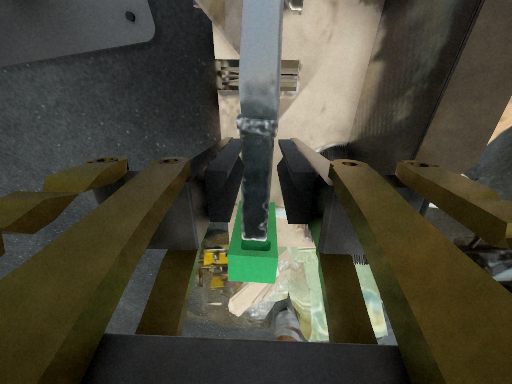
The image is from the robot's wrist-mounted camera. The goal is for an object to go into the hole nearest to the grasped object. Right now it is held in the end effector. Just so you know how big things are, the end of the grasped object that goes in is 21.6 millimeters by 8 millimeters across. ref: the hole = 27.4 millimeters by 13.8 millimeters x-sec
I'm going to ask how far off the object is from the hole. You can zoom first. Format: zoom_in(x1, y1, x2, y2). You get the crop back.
zoom_in(150, 140, 300, 290)
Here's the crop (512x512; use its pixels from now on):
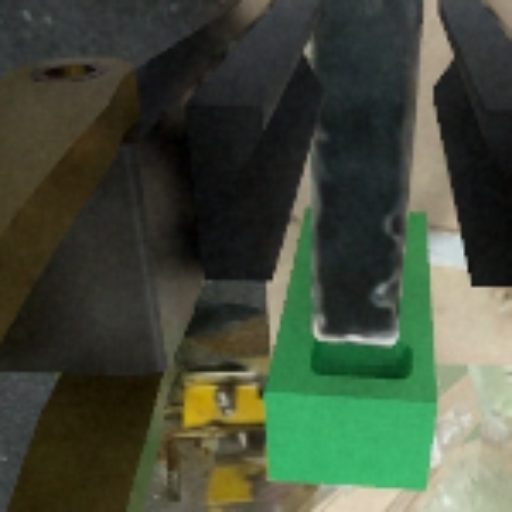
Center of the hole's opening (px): (361, 357)
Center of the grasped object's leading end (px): (356, 336)
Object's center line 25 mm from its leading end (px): (358, 260)
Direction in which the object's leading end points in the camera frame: [-0.02, 0.85, 0.53]
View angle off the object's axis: 44.3°
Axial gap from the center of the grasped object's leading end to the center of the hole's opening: 10.9 mm
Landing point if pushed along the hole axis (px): (354, 367)
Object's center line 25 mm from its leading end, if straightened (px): (359, 259)

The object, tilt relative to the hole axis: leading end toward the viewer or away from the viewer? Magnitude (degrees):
1.5° away

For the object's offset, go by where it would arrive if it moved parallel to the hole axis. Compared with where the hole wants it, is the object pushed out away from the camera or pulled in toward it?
Pulled in

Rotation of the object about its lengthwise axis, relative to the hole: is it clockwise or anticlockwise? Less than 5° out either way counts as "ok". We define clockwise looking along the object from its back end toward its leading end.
ok
